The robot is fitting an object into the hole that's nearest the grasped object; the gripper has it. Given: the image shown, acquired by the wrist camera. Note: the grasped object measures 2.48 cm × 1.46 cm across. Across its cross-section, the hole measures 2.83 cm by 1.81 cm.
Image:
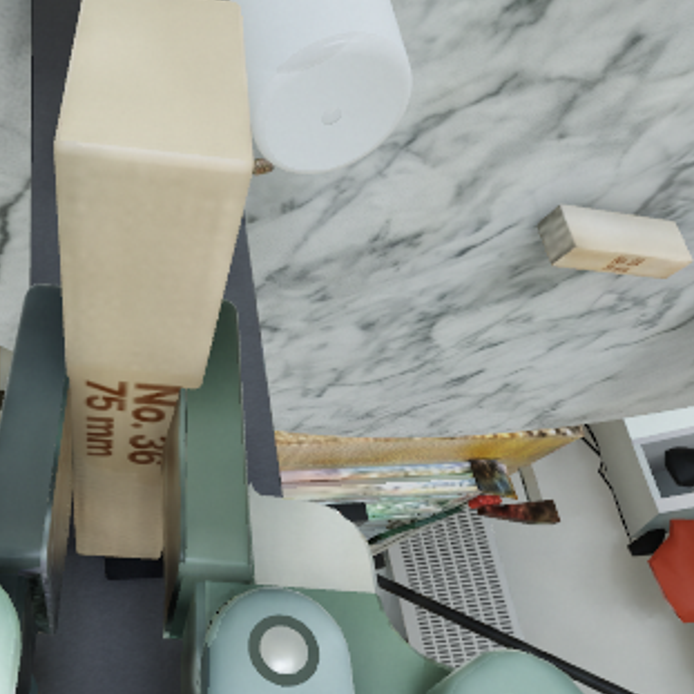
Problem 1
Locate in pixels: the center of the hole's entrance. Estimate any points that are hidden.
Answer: [149, 504]

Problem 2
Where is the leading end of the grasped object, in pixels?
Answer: [122, 494]

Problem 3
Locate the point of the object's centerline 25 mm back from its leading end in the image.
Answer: [129, 415]

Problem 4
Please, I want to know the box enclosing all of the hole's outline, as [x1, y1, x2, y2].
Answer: [100, 434, 202, 580]

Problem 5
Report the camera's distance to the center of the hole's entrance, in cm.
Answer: 12.1 cm

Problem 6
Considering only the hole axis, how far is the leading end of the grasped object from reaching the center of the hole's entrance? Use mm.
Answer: 6.1 mm

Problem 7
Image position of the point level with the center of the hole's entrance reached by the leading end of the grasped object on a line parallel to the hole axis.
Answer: [122, 504]

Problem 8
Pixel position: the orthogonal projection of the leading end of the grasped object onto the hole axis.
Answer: [151, 494]

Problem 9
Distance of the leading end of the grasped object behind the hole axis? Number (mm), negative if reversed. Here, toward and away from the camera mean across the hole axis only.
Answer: -0.6

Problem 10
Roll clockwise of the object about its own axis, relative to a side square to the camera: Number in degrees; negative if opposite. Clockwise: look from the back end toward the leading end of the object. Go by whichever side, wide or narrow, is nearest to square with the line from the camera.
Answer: -1

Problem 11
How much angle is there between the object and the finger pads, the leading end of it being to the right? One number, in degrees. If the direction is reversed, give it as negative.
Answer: 0

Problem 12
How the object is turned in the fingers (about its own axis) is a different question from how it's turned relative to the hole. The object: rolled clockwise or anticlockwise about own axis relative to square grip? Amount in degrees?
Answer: 0°

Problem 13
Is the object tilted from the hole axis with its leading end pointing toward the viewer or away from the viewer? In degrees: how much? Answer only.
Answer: 10° toward

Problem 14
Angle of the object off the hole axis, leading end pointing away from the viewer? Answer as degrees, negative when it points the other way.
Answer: -10

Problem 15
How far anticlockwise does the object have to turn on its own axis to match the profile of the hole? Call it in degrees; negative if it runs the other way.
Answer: 6

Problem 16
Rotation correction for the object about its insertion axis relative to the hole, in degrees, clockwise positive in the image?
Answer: -6
